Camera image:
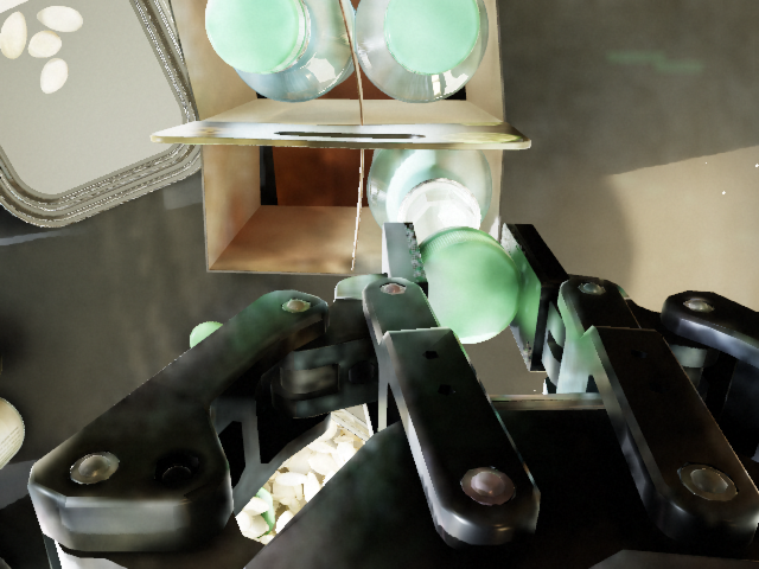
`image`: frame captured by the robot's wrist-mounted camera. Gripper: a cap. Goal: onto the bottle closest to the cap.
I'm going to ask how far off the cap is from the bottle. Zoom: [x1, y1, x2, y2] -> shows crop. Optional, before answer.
[320, 170, 510, 360]
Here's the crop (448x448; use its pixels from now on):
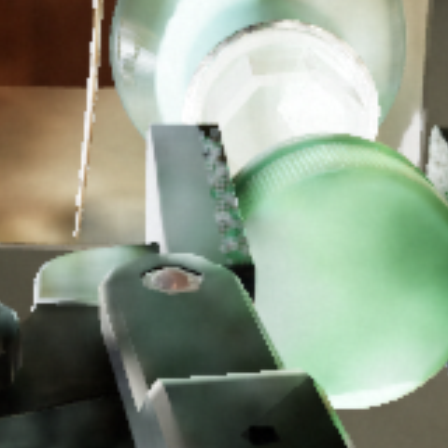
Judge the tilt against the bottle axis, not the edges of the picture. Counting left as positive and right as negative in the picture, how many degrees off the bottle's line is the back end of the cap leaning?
-5°
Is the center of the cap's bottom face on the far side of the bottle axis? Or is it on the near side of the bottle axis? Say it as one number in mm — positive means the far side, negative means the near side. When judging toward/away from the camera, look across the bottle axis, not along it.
3.9
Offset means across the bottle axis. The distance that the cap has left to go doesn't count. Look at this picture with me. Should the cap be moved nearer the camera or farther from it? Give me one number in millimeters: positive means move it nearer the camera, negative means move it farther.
+3.9 mm
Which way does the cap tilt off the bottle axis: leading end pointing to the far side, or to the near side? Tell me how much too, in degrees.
1° to the far side
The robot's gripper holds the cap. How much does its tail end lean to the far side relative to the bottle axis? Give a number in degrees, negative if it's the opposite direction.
-1
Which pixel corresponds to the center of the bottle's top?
(290, 149)
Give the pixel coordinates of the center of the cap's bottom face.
(321, 242)
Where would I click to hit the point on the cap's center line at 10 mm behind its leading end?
(337, 268)
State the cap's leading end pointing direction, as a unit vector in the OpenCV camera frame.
[-0.05, -0.28, 0.96]
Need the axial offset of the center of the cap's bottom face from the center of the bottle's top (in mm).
26.5
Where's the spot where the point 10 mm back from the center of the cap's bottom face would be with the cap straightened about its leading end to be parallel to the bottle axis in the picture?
(330, 272)
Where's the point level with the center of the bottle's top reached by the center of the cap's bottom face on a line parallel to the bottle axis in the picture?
(301, 177)
